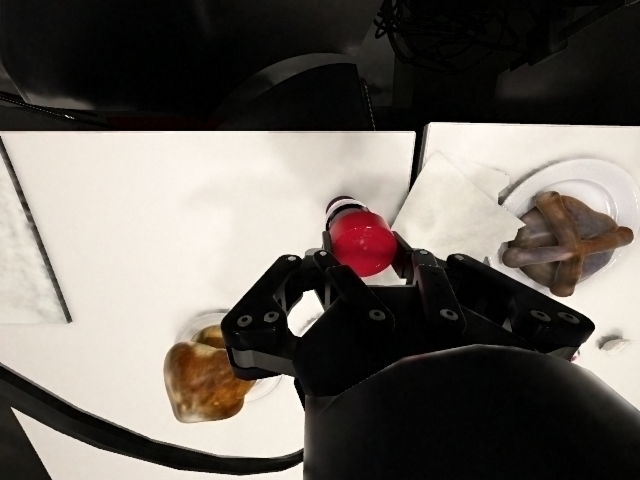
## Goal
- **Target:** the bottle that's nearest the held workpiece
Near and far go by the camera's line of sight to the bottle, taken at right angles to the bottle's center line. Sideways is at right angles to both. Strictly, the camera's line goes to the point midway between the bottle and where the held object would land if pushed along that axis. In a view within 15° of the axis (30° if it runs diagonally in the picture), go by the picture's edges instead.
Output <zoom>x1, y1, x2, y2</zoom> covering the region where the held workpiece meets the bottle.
<zoom>310, 170, 420, 280</zoom>
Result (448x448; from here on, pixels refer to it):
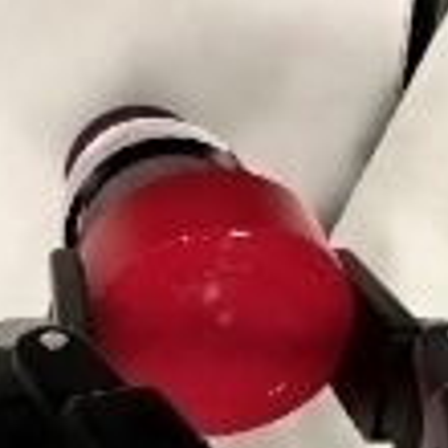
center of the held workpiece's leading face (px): (197, 277)
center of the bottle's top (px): (172, 252)
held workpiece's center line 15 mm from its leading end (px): (212, 326)
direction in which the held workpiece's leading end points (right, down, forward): [-0.03, -0.60, 0.80]
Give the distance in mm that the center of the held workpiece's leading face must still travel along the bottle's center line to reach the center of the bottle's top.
Hard to tell at this size: about 9 to 28 mm. A closer look would settle it.
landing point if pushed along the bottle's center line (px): (185, 255)
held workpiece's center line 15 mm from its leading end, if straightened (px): (209, 299)
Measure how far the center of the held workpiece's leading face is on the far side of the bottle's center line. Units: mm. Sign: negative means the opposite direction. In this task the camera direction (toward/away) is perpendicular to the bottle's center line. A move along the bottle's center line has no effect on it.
2.1
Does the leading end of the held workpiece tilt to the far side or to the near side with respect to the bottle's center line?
near side
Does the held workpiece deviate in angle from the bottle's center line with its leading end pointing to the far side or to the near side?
near side
